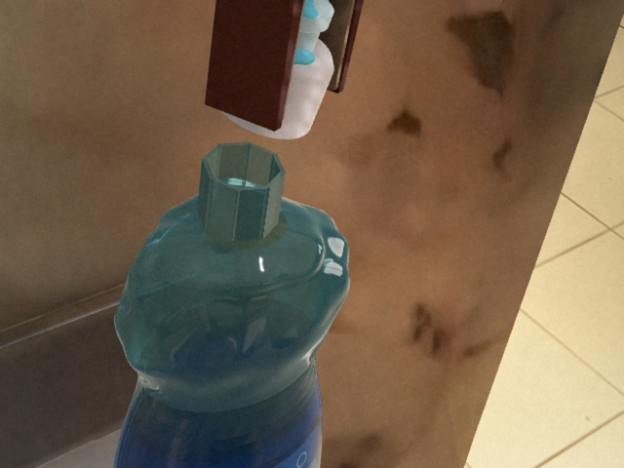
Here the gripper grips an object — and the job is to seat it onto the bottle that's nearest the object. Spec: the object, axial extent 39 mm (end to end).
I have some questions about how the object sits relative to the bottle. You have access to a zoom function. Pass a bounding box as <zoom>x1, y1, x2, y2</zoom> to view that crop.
<zoom>70, 0, 390, 320</zoom>
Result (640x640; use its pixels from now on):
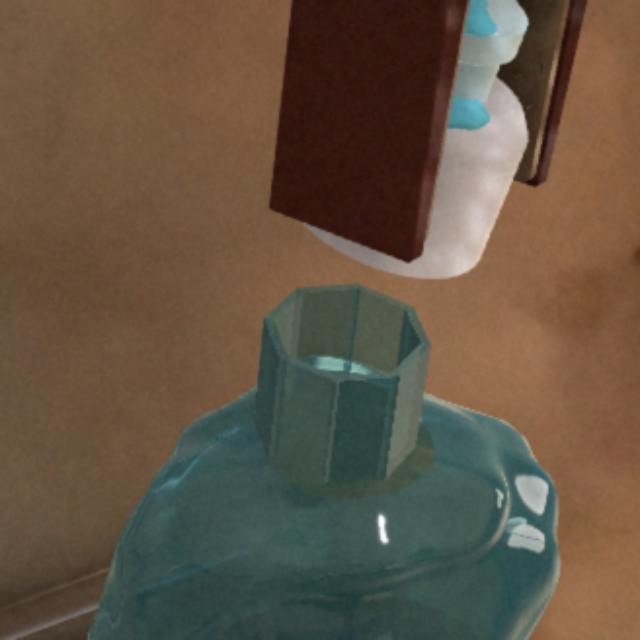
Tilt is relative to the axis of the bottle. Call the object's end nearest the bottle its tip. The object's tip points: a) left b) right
a
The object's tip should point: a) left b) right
b
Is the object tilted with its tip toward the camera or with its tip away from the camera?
It's tilted 4.6° with its tip toward the camera.
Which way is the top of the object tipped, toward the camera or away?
away
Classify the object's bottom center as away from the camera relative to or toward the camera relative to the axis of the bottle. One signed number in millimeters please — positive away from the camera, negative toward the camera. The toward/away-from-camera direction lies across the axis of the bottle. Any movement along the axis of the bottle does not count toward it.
6
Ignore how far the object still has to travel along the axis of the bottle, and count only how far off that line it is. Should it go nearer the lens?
Yes
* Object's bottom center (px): (385, 217)
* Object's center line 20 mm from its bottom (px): (429, 104)
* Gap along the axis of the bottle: 18 mm
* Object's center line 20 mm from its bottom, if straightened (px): (400, 102)
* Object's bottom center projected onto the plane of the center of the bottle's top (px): (372, 312)
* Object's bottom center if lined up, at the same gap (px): (359, 236)
